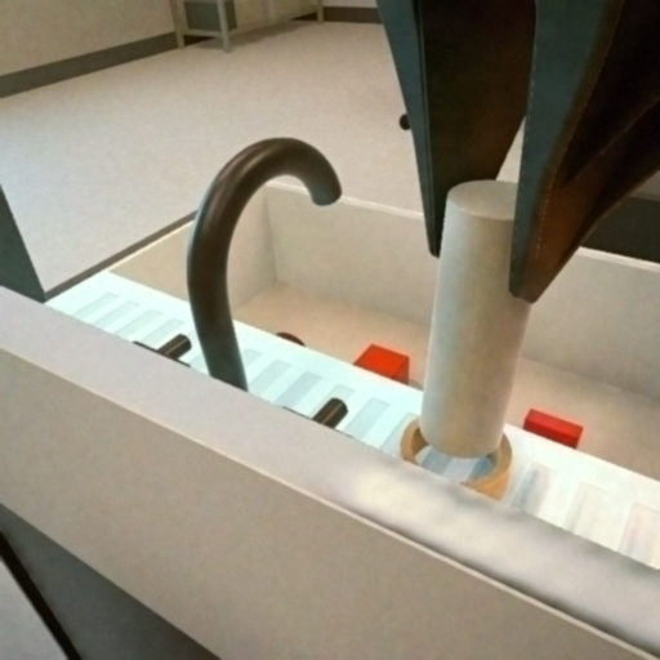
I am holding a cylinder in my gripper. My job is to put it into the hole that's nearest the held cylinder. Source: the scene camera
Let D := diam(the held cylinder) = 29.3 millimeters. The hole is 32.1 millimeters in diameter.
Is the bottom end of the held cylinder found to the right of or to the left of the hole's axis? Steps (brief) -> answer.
Lower end at (460, 429), hole at (455, 446)
Gap along the axis ≈ 7.4 mm
Pushed straight in, it lands at (458, 443)
Its miss has a component of 2.9 px to the right
Scale that way ≈ 2.78 px/mm
Offset = 2.9 / 2.78 = 1.0 mm
Answer: right

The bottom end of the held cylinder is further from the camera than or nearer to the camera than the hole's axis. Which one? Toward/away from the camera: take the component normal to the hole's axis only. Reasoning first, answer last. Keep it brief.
Lower end at (460, 429), hole at (455, 446)
Gap along the axis ≈ 7.4 mm
Pushed straight in, it lands at (458, 443)
Its miss has a component of 2.9 px further from the camera
Scale that way ≈ 2.0 px/mm
Offset = 2.9 / 2.0 = 1.4 mm
Answer: further

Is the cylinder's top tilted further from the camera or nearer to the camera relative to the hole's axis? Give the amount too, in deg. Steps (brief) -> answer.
Lower end at (460, 429)
50 mm back along its center line: (480, 313)
If it were straight, that would be at (471, 316)
The difference has a component of 4.3 px further from the camera
At about 1.8 px/mm, that's 4.3 / 1.8 = 2.4 mm
Its top leans asin(2.4 / 50) = 3° that way, so its lower end points nearer to the camera
Answer: 3 degrees further

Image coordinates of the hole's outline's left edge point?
(411, 440)

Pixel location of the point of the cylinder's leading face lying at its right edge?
(501, 436)

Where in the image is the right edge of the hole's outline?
(501, 452)

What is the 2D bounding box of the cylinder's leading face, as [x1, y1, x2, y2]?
[419, 403, 501, 459]

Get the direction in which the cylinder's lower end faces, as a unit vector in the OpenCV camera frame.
[-0.01, 0.83, 0.56]

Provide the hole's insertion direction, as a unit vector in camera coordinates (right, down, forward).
[0.06, 0.81, 0.59]

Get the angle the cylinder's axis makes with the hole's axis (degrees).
4
